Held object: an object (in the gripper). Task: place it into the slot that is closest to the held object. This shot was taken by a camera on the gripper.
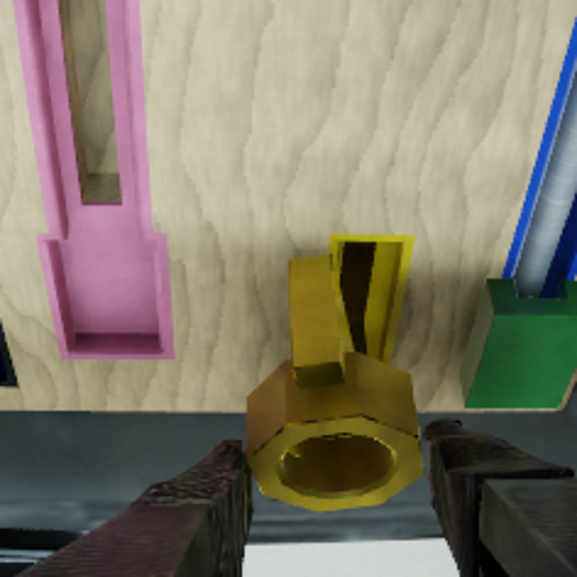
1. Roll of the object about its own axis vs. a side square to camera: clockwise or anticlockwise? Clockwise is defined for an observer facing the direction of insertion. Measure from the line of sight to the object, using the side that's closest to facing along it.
anticlockwise

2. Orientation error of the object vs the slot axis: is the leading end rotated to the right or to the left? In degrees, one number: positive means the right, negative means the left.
0

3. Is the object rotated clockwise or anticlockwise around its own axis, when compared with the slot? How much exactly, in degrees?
14° anticlockwise

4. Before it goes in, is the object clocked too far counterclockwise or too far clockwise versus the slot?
counterclockwise

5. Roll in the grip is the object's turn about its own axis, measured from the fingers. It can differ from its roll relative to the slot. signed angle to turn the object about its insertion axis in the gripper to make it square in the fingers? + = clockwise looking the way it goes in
+8°

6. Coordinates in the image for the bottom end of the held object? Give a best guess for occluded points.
(328,328)

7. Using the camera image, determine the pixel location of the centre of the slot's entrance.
(359,324)

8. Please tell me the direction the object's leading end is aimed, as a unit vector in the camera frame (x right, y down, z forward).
[-0.05, -0.78, 0.63]

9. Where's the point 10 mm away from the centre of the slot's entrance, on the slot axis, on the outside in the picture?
(363,370)

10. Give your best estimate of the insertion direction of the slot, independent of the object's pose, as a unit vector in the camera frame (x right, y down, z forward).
[-0.06, -0.78, 0.63]

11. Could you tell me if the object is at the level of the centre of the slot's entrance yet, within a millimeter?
yes

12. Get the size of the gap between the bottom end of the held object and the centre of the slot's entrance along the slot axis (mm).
0.7

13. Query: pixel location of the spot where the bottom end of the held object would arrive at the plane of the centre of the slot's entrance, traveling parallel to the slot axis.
(328,325)

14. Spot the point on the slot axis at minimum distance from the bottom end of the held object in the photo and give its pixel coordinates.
(359,327)
